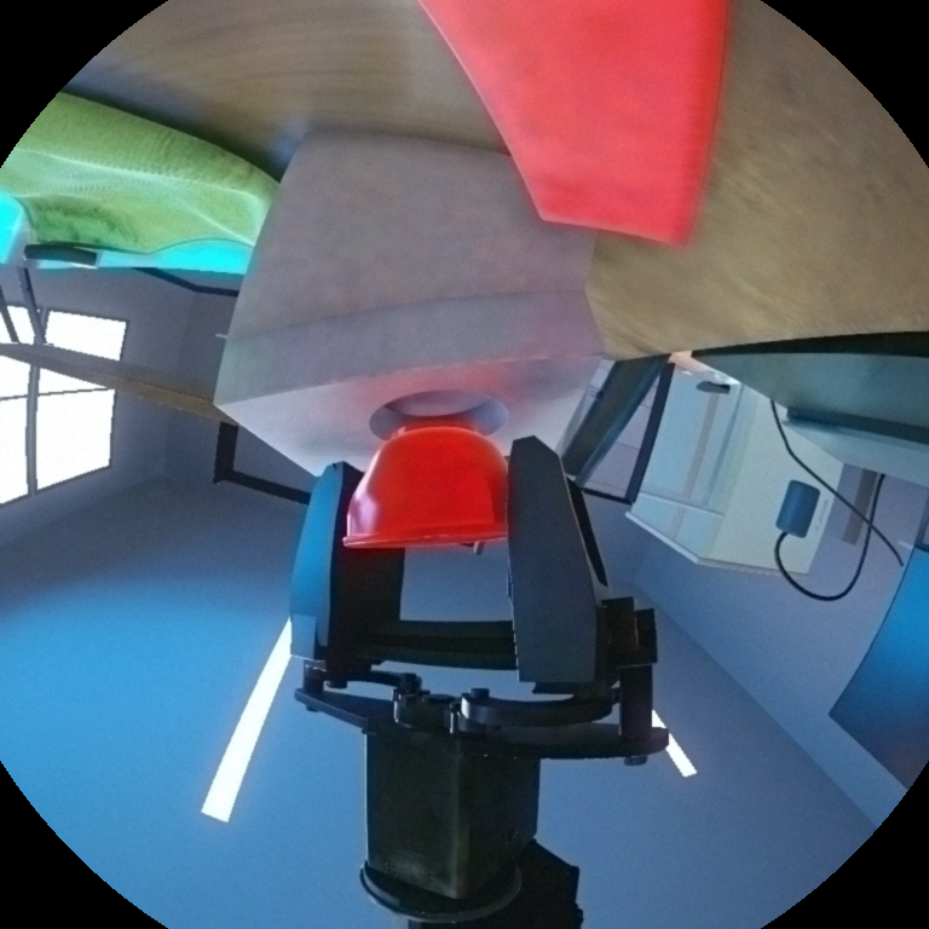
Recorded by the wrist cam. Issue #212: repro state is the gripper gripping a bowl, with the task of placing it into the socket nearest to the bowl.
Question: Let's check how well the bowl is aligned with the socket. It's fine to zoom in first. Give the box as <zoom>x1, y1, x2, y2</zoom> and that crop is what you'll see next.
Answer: <zoom>280, 310, 560, 590</zoom>
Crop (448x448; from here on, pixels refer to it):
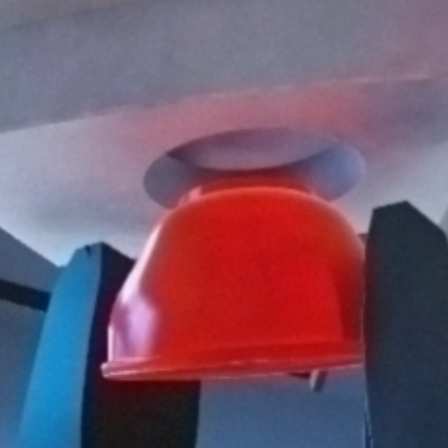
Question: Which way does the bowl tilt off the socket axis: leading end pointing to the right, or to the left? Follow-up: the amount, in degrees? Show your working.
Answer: Leading end at (247, 201)
20 mm back along its center line: (256, 325)
If it were straight, that would be at (257, 324)
The difference has a component of 1.5 px to the left
At about 6.57 px/mm, that's 1.5 / 6.57 = 0.2 mm
Its back end leans asin(0.2 / 20) = 1° that way, so its leading end points to the right
Answer: Right, 1 degree
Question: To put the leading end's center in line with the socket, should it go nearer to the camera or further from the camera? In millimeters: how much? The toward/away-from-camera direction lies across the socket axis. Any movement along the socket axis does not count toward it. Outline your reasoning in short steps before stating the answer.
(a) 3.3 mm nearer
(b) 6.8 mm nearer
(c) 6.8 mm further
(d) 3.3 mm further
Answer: Leading end at (247, 201), socket at (254, 181)
Gap along the axis ≈ 6.4 mm
Pushed straight in, it lands at (244, 165)
Its miss has a component of 16.6 px nearer to the camera
Scale that way ≈ 2.43 px/mm
Offset = 16.6 / 2.43 = 6.8 mm
Answer: c
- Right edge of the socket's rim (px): (364, 173)
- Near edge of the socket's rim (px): (251, 128)
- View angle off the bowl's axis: 72 degrees
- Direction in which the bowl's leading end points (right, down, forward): [-0.08, -0.97, 0.24]
